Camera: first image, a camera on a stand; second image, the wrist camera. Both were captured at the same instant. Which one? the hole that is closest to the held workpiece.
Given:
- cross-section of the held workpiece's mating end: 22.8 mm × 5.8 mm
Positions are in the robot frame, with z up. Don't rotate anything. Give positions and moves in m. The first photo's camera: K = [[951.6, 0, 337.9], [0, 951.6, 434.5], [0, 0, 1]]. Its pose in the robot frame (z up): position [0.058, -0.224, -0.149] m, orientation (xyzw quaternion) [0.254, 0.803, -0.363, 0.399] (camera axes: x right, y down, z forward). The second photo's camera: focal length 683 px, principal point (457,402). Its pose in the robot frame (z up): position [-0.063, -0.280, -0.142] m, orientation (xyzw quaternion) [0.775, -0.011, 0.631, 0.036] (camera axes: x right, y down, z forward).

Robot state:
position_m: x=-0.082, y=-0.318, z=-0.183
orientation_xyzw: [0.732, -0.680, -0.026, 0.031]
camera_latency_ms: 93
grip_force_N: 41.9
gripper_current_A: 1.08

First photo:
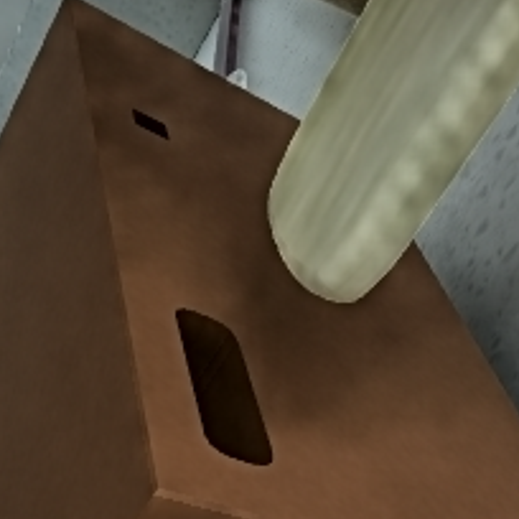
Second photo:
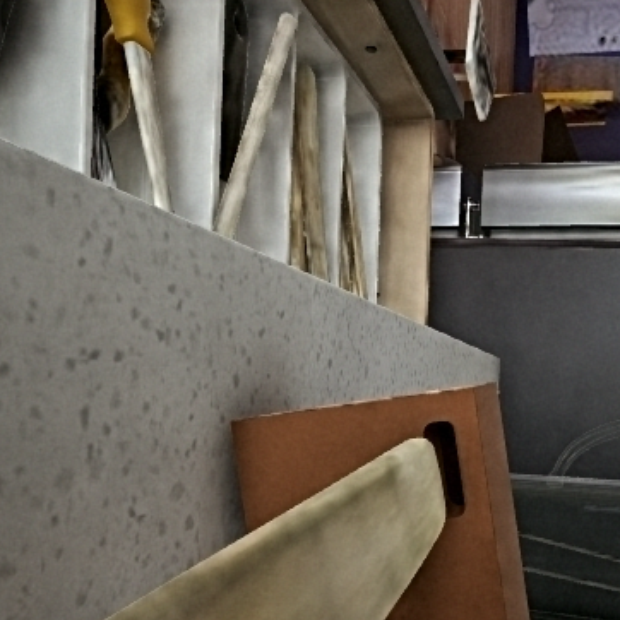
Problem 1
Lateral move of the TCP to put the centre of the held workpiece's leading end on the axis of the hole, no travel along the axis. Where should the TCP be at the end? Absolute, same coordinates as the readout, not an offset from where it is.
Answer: x=-0.082, y=-0.319, z=-0.184
